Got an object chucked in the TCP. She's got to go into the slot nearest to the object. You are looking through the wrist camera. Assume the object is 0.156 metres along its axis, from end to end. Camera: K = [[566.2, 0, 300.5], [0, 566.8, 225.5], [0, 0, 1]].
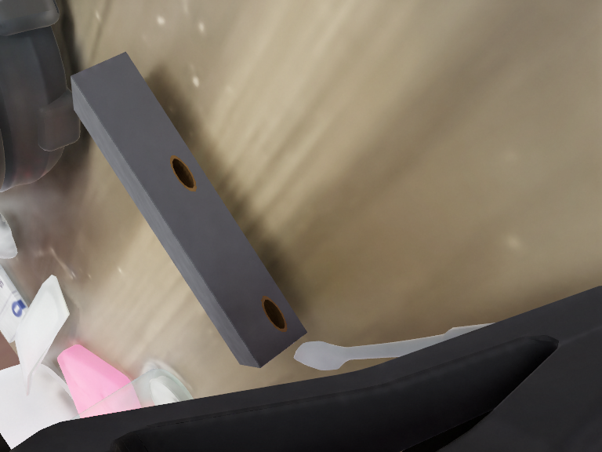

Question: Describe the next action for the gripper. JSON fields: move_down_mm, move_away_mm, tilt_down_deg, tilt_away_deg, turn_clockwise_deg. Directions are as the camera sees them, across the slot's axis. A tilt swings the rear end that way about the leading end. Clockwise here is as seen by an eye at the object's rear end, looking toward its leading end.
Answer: {"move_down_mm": -11.0, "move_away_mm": 2.2, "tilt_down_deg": 4, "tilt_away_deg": -13, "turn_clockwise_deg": 0}
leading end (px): [294, 358]
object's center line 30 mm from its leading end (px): [376, 350]
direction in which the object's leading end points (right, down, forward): [-0.53, 0.24, 0.81]
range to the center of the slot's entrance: 15.8 cm
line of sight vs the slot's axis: 17°
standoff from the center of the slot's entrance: 22.9 mm
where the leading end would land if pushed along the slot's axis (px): [267, 355]
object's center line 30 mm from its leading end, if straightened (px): [346, 363]
